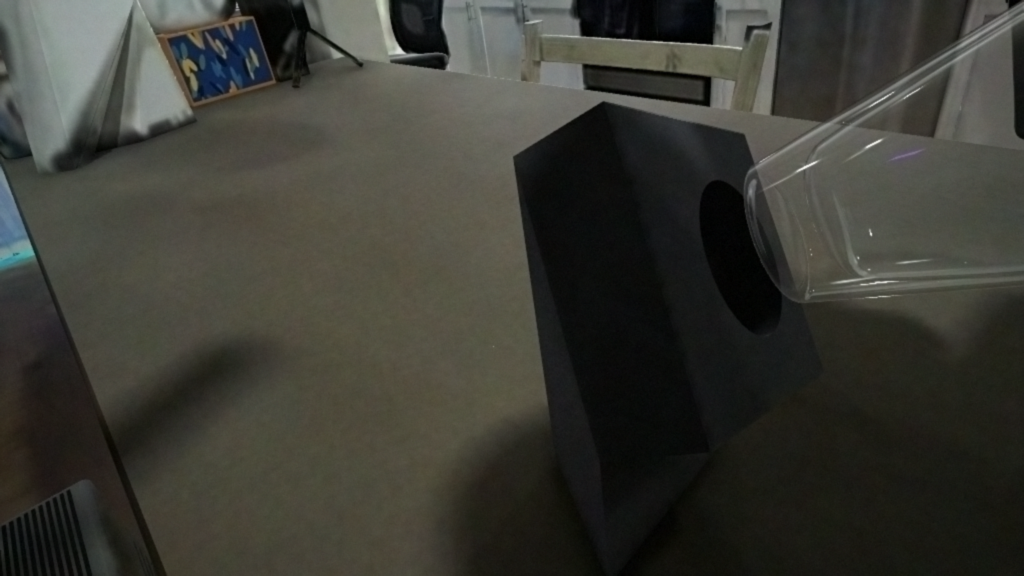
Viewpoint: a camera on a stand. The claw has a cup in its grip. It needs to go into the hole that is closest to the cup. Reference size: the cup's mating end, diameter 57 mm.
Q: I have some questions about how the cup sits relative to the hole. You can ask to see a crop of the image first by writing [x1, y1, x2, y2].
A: [554, 0, 1024, 470]
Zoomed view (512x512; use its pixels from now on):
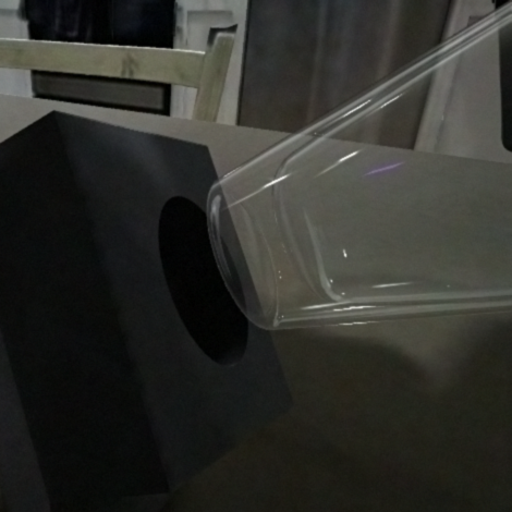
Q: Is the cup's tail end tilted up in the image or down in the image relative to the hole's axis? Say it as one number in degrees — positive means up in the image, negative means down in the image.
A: -0.8
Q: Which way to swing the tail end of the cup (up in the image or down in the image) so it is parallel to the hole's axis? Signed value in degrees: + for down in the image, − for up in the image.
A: -0.8
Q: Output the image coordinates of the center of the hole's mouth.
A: (206, 279)
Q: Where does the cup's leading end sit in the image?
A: (243, 253)
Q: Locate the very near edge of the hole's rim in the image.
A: (169, 292)
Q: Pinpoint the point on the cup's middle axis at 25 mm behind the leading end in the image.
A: (328, 226)
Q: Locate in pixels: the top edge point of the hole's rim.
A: (176, 196)
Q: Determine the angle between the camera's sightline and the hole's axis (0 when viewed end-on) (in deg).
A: 68.5
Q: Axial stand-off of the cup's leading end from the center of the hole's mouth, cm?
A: 1.3 cm
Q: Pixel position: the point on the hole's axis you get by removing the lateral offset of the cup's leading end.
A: (246, 266)
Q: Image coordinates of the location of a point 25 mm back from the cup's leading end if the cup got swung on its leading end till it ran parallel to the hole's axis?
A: (328, 225)
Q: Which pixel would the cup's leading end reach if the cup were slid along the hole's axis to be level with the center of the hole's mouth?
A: (203, 267)
